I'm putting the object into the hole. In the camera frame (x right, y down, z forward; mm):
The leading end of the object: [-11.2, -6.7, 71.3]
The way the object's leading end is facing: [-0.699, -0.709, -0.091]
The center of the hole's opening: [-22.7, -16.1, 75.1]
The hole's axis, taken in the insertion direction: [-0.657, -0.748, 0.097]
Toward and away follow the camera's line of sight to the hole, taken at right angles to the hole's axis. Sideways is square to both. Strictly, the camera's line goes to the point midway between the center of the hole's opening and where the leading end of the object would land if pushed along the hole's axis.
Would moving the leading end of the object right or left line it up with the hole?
Left

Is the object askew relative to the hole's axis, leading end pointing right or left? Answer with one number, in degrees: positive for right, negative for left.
-4.1

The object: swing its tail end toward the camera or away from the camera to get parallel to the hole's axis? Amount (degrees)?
Toward, 10.5°

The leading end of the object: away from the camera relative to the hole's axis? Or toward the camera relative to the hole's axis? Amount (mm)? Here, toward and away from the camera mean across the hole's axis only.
Toward, 2.5 mm
